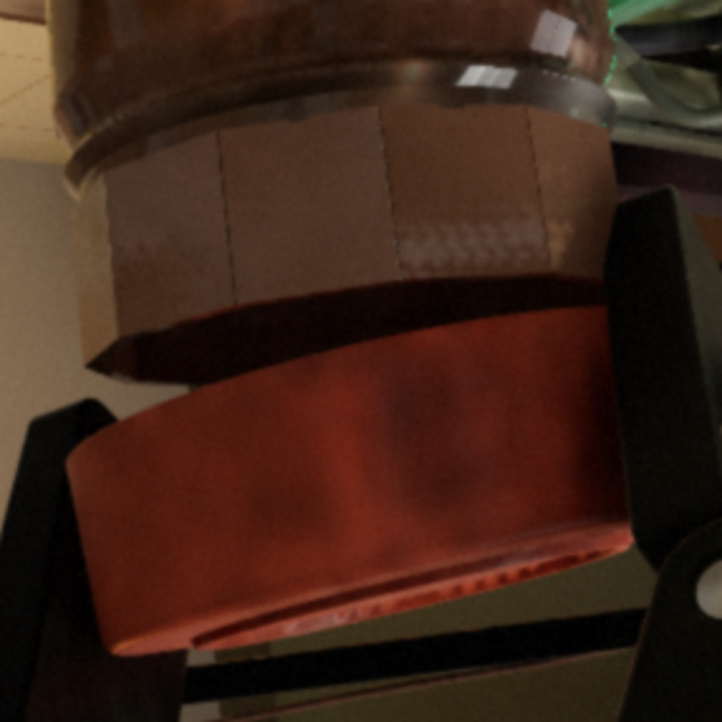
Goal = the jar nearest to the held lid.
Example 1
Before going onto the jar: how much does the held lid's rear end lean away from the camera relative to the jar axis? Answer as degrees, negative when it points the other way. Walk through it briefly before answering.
If it were straight, the held lid would be seen about 83° from end-on
It's seen about 81° from end-on
Its rear end leans 83 - 81 = 2° towards the camera, so its leading end points away from the camera
=> -2
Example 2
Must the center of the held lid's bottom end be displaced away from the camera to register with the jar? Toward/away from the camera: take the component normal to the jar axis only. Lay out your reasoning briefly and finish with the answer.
Leading end at [371, 397], jar at [364, 337]
Gap along the axis ≈ 5.0 mm
Pushed straight on, it lands at [365, 343]
Its miss has a component of 6.6 px away from the camera
Scale that way ≈ 1.74 px/mm
Offset = 6.6 / 1.74 = 3.8 mm
=> No
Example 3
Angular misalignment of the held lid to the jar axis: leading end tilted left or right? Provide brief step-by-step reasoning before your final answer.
Leading end at [371, 397]
10 mm back along its center line: [396, 505]
If it were straight, that would be at [385, 507]
The difference has a component of 11.5 px right
At about 11.05 px/mm, that's 11.5 / 11.05 = 1.0 mm
Its rear end leans asin(1.0 / 10) = 6° that way, so its leading end points left
=> Left
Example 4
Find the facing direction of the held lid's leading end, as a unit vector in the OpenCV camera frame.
[-0.23, -0.93, 0.28]
